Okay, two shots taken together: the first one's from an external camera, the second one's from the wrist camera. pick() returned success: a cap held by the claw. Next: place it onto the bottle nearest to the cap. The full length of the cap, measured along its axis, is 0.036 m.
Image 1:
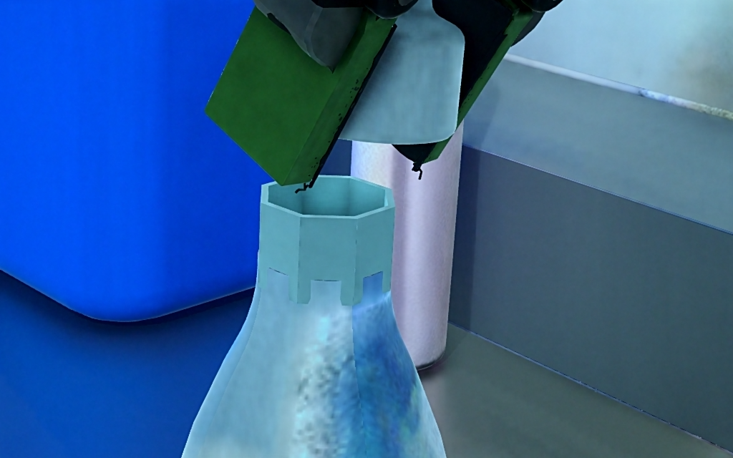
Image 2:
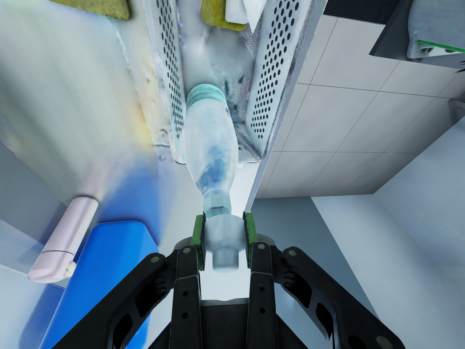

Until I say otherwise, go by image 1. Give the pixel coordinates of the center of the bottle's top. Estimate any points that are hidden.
(327, 195)
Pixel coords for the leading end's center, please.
(365, 126)
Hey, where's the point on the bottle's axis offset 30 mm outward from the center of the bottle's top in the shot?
(334, 52)
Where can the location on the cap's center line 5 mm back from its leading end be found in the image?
(367, 100)
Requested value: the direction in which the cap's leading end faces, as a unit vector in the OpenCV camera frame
[-0.10, 0.96, 0.26]
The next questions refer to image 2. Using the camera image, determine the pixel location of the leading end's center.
(225, 223)
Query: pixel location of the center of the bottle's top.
(217, 213)
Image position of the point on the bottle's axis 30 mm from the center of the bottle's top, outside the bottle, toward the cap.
(220, 243)
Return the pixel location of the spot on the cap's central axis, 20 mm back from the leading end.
(225, 247)
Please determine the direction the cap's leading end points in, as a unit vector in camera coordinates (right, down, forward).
[-0.04, -0.74, 0.67]
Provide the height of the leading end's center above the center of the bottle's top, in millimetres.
19
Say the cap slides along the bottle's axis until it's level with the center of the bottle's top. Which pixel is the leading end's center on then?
(222, 205)
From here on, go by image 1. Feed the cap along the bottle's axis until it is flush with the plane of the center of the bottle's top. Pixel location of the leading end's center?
(360, 218)
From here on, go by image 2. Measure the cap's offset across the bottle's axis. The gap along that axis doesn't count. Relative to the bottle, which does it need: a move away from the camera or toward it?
away
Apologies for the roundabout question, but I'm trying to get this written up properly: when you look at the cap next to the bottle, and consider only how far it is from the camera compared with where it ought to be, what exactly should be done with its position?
Move it farther from the camera
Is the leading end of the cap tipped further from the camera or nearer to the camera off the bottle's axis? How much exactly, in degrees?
1° nearer
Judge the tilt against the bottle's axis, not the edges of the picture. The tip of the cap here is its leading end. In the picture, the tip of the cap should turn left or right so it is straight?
left
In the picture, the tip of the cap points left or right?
right
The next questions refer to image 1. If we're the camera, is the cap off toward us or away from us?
toward us
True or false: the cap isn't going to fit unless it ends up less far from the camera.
False
